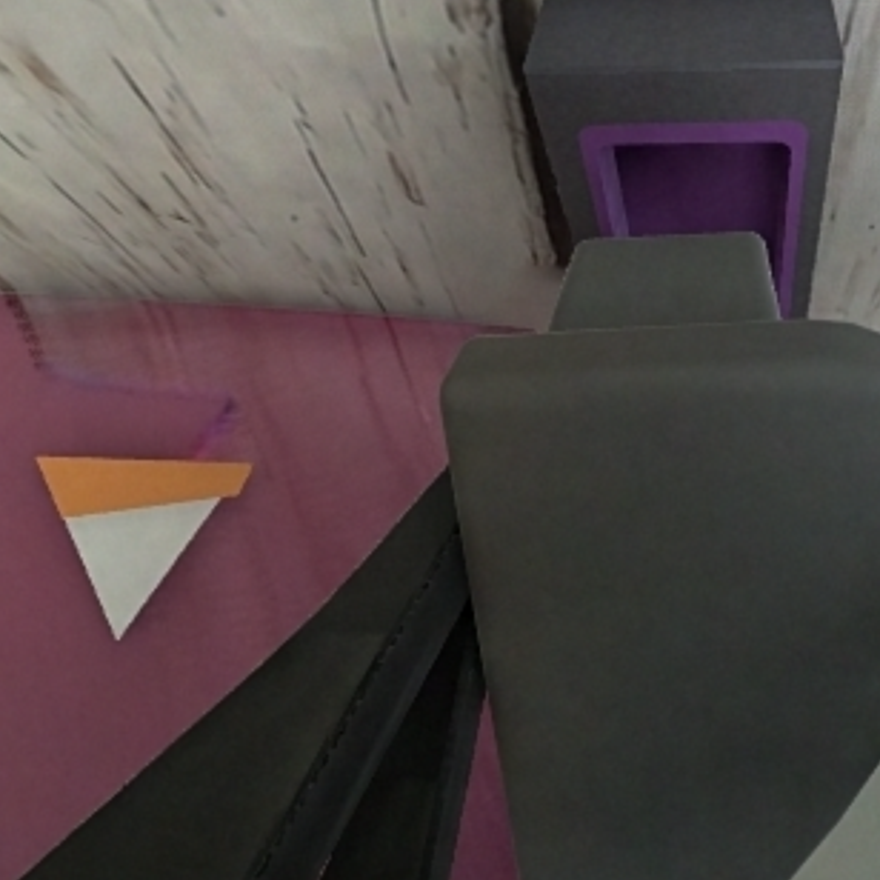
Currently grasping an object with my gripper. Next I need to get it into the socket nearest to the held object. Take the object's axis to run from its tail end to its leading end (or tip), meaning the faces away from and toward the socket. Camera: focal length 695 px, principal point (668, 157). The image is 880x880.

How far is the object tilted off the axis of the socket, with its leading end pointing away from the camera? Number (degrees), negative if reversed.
26
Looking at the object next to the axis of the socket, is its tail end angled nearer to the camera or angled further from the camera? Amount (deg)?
26° nearer
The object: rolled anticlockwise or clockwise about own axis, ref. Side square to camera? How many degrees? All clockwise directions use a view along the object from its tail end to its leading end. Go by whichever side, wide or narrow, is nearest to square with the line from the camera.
5° anticlockwise
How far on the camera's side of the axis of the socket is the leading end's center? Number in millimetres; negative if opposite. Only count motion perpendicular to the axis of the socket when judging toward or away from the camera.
0.0
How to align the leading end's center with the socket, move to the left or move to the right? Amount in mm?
3.5 mm right
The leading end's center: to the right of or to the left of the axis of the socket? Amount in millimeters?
3.5 mm left
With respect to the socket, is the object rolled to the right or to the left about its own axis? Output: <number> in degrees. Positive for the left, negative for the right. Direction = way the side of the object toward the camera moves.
1
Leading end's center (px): (679, 387)
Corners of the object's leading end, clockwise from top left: (576, 236), (761, 227), (768, 515), (612, 519)
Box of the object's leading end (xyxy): [576, 227, 768, 519]
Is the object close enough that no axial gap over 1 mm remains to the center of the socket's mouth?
No
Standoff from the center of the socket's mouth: 32.7 mm
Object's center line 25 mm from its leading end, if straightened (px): (675, 522)
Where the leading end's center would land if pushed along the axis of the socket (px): (684, 253)
